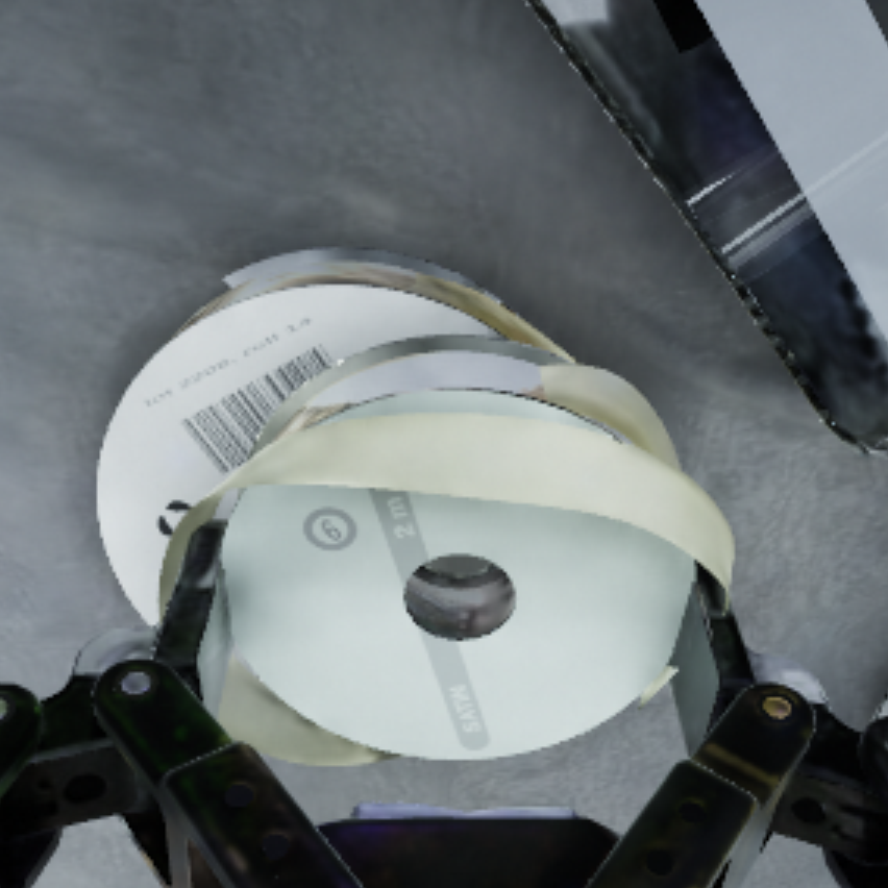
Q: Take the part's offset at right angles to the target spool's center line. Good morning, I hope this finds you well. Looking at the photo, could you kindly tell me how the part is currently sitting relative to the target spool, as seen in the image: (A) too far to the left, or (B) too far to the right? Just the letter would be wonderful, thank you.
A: B

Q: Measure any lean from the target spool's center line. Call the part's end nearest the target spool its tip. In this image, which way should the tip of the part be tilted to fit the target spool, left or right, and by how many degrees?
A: Left, 3 degrees

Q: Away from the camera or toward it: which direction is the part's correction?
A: Away from the camera.

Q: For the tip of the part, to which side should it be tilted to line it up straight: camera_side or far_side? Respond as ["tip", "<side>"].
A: ["tip", "far_side"]
